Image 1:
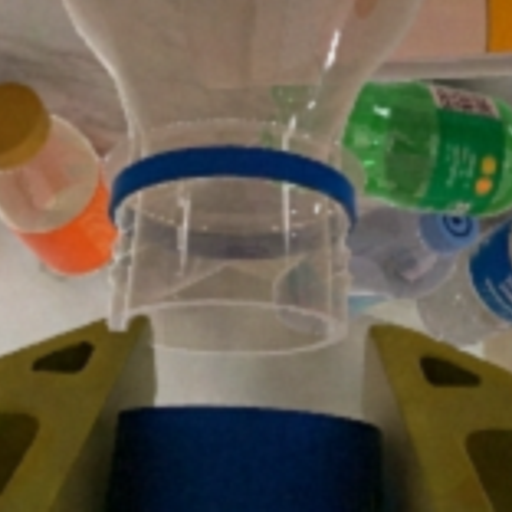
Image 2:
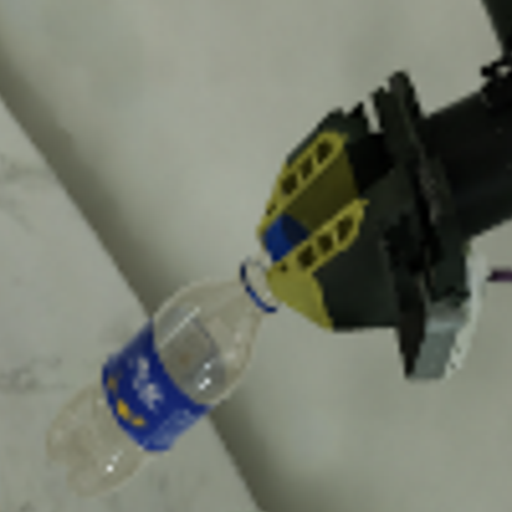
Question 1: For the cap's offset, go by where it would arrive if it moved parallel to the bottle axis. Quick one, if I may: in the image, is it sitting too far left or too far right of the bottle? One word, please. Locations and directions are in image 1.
right
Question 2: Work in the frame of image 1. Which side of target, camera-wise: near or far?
Far.
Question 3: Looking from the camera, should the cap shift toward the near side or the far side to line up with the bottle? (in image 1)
Near side
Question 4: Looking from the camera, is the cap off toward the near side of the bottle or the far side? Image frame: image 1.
Far side
